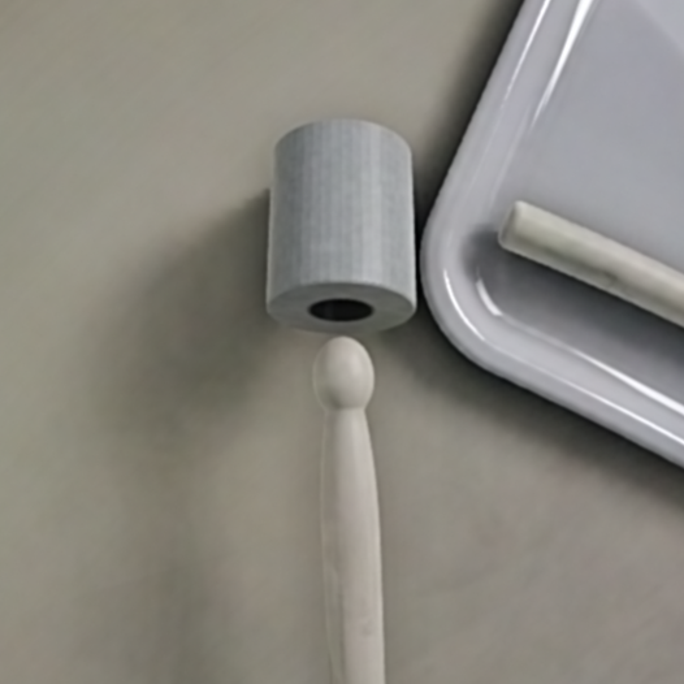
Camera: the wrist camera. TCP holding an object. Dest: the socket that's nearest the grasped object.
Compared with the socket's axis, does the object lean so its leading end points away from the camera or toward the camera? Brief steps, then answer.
If it were straight, the object would be seen about 71° from end-on
It's seen about 87° from end-on
Its tail end leans 87 - 71 = 16° away from the camera, so its leading end points toward the camera
Answer: toward
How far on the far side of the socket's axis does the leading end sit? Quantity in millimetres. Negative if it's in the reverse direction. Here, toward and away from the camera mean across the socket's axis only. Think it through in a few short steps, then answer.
Leading end at [341, 337], socket at [341, 310]
Gap along the axis ≈ 7.8 mm
Pushed straight in, it lands at [341, 306]
Its miss has a component of 4.1 px toward the camera
Scale that way ≈ 1.47 px/mm
Offset = 4.1 / 1.47 = 2.8 mm
Answer: -2.8
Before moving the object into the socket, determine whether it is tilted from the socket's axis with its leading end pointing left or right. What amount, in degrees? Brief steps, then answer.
Leading end at [341, 337]
50 mm back along its center line: [351, 543]
If it were straight, that would be at [339, 549]
The difference has a component of 11.9 px right
At about 4.24 px/mm, that's 11.9 / 4.24 = 2.8 mm
Its tail end leans asin(2.8 / 50) = 3° that way, so its leading end points left
Answer: left, 3°
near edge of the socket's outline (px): [341, 299]
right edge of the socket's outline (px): [372, 311]
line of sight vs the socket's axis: 69°
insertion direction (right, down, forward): [0.01, -1.00, 0.06]
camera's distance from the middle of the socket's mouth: 18.1 cm
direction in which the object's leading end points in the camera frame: [-0.05, -0.97, -0.22]
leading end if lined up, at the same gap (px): [340, 340]
